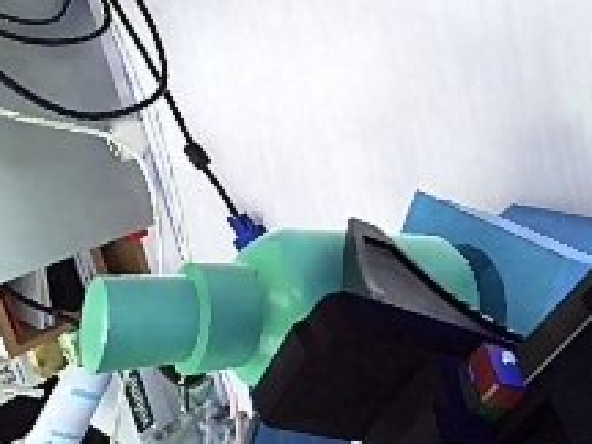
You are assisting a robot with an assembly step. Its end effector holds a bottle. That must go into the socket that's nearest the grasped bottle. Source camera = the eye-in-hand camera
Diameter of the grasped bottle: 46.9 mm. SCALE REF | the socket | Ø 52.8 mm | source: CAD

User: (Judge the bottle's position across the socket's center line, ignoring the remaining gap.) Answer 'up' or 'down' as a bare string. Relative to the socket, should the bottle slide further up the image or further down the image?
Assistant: down

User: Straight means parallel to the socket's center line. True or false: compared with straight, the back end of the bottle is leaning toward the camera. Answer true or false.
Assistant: true

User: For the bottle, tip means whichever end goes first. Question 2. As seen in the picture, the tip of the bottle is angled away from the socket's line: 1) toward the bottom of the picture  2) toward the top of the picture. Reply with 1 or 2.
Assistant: 2

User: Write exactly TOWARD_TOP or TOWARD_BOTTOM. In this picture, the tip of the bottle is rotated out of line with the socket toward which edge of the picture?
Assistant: TOWARD_TOP

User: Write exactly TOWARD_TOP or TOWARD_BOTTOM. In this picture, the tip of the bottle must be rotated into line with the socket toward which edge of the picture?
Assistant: TOWARD_BOTTOM
